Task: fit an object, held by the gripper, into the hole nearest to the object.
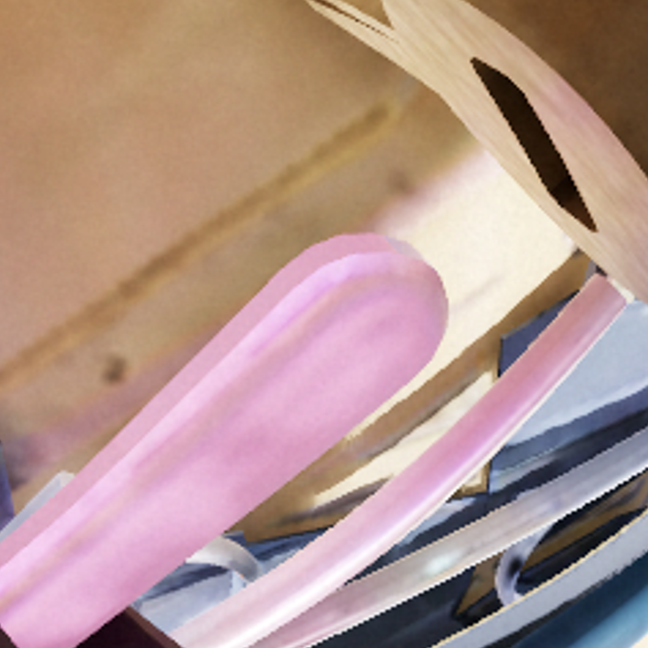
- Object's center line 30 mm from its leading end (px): [60, 584]
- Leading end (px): [431, 263]
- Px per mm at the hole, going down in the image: 20.1
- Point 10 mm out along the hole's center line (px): [401, 282]
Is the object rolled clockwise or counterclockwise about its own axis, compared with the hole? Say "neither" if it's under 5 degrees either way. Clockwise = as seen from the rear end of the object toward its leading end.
neither
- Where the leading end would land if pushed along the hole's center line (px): [535, 163]
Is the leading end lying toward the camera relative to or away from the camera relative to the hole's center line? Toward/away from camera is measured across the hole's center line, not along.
Away
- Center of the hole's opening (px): [540, 150]
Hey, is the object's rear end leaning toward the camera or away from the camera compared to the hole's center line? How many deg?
Away, 1 degree
